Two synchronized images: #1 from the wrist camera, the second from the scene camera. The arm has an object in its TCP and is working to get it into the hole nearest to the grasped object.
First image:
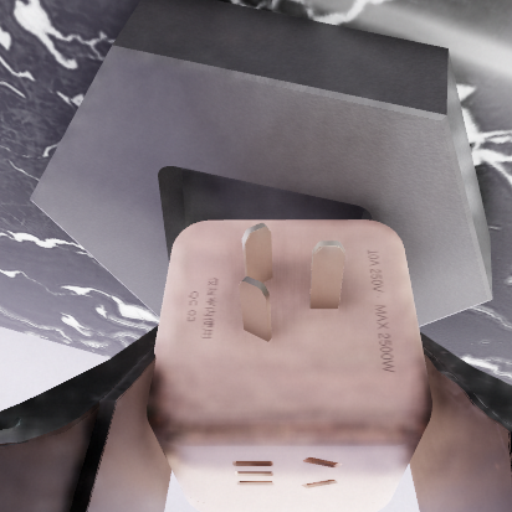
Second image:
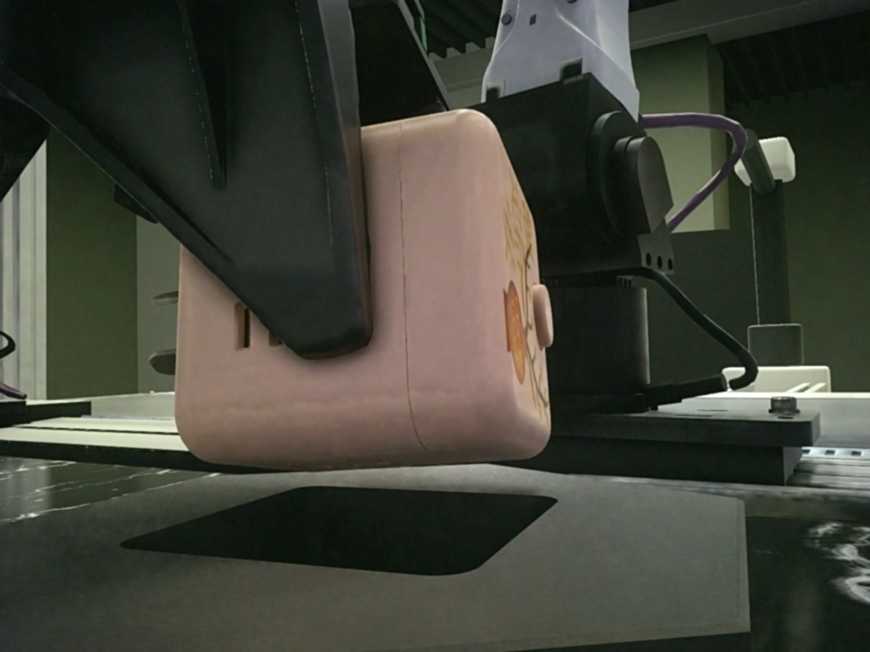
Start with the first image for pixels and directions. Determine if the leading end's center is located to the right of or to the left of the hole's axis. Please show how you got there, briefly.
Leading end at (288, 280), hole at (258, 250)
Gap along the axis ≈ 8.6 mm
Pushed straight in, it lands at (293, 256)
Its miss has a component of 35.4 px to the right
Scale that way ≈ 3.31 px/mm
Offset = 35.4 / 3.31 = 10.7 mm
Answer: right

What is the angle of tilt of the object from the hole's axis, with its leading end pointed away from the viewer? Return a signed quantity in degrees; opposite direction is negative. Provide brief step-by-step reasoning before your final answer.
If it were straight, the object would be seen about 58° from end-on
It's seen about 53° from end-on
Its back end leans 58 - 53 = 5° toward the viewer, so its leading end points away from the viewer
Answer: +5

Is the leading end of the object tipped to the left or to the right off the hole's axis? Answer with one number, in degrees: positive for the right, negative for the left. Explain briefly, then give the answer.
Leading end at (288, 280)
50 mm back along its center line: (288, 451)
If it were straight, that would be at (249, 452)
The difference has a component of 36.2 px to the right
At about 4.22 px/mm, that's 36.2 / 4.22 = 8.6 mm
Its back end leans asin(8.6 / 50) = 10° that way, so its leading end points to the left
Answer: -10

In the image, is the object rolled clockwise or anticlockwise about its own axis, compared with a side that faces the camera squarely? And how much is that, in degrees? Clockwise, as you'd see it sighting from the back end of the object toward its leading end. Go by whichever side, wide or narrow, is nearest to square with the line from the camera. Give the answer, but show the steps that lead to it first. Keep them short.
Across its leading end, its midline runs from (204, 280) to (371, 280)
Square to the camera, that would run from (204, 280) to (371, 279)
So it's rolled about 0°
Answer: 0°

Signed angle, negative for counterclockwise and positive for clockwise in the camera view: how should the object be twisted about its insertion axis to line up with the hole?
7°

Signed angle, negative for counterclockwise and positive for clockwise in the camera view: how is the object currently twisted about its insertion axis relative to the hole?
-7°

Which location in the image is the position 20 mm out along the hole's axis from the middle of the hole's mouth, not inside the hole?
(243, 306)

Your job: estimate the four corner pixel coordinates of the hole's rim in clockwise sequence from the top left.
(156, 162), (376, 209), (335, 316), (170, 280)

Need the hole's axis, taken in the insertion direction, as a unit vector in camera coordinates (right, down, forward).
[0.19, -0.80, 0.58]

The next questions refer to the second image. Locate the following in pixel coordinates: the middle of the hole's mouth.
(362, 518)

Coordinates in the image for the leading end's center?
(384, 461)

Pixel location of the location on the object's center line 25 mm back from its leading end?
(380, 332)

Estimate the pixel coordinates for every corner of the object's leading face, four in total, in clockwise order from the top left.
(183, 463), (503, 441), (544, 459), (306, 474)

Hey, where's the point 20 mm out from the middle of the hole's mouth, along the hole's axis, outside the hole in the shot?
(359, 404)

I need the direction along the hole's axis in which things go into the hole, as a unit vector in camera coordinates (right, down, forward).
[0.02, 1.00, -0.04]

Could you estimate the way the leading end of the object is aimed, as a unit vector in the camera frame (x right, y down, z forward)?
[0.04, 0.97, -0.24]

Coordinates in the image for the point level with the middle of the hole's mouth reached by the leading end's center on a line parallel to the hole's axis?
(385, 506)

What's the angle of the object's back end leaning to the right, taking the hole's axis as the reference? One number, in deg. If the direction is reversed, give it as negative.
0
